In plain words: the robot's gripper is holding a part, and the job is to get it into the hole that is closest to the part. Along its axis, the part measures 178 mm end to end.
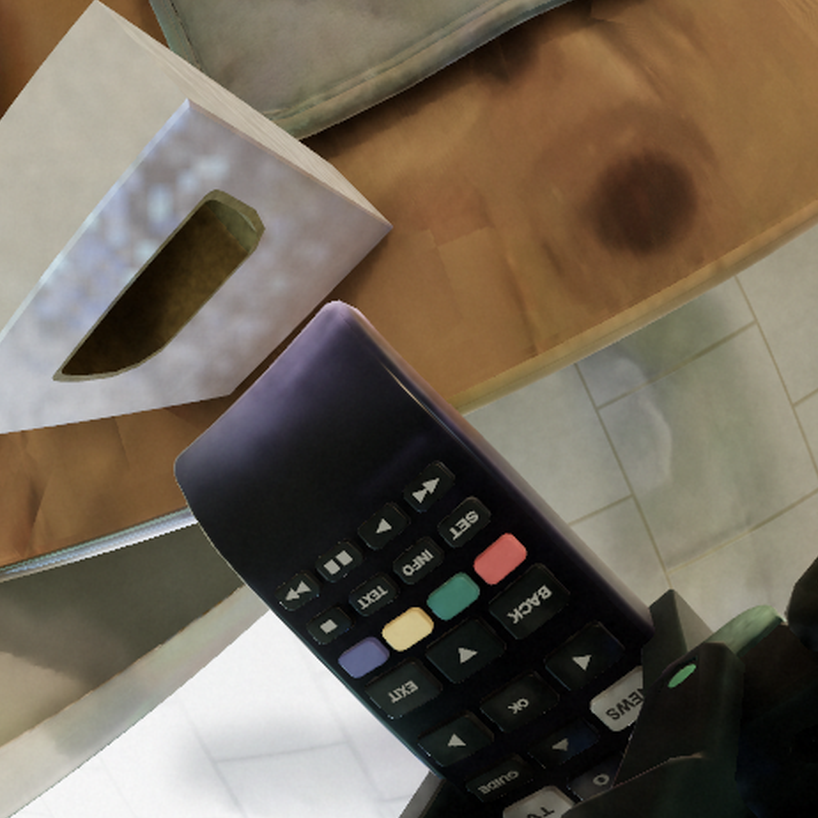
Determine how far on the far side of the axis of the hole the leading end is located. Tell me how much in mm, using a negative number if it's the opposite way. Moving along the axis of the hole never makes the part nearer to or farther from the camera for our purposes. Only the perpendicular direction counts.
-2.2
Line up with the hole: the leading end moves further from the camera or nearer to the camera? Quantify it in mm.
2.2 mm further
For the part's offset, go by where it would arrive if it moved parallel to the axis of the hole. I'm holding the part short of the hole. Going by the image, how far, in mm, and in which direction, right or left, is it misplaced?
3.5 mm, right
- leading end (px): [259, 380]
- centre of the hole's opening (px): [168, 297]
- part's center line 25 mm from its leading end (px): [354, 490]
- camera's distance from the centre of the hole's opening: 12.3 cm
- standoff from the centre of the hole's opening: 24.1 mm
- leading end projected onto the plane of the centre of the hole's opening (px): [179, 282]
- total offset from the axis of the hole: 4.1 mm
